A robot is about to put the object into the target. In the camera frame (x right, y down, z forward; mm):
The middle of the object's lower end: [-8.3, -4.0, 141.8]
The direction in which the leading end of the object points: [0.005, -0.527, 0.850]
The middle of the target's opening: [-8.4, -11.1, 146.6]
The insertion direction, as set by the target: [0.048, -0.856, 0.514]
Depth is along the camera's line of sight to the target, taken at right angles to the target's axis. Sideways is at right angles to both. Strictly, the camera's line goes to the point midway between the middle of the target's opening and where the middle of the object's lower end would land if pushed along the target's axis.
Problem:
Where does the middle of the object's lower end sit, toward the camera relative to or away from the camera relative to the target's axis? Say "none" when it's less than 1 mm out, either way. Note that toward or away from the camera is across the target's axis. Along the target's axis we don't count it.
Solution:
none
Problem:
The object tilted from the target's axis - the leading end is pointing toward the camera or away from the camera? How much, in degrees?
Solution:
away, 27°
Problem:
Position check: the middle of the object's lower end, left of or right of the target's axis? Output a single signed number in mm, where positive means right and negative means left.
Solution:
0.5
